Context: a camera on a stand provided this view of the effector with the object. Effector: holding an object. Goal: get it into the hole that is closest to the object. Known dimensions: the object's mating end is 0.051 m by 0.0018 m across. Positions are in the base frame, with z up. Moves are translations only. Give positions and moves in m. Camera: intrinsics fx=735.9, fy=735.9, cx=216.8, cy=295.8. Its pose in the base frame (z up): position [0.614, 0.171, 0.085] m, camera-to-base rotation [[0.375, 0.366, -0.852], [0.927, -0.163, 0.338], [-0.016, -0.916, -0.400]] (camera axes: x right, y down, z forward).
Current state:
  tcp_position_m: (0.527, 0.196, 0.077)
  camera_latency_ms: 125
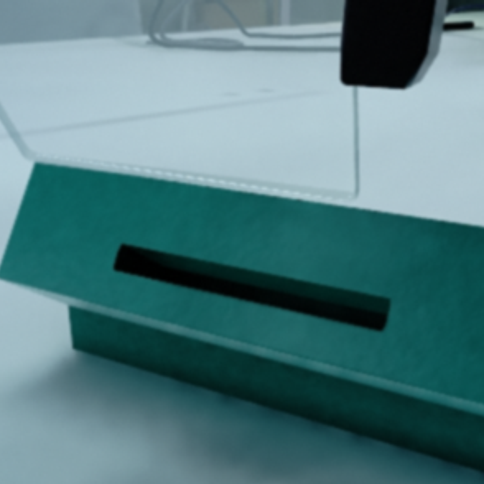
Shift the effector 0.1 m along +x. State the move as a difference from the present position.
(0.100, 0.000, 0.000)
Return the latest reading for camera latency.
125 ms
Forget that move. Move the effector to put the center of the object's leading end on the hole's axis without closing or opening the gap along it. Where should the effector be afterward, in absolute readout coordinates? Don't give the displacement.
(0.529, 0.191, 0.070)
